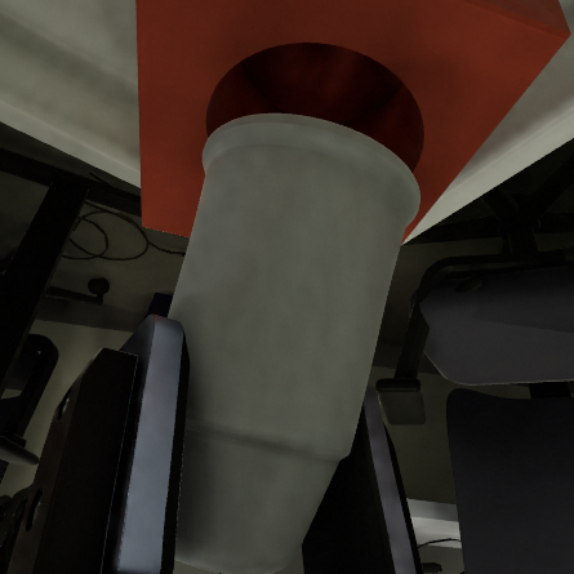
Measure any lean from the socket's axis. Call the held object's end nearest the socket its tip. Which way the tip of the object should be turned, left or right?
It should be turned to the left.

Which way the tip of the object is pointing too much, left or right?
It points too much to the right.

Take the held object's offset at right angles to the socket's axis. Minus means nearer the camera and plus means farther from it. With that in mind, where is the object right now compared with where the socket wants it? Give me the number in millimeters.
+2 mm

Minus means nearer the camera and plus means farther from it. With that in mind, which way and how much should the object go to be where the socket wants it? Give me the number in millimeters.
-2 mm

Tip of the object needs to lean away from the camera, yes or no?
Yes

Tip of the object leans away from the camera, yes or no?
No
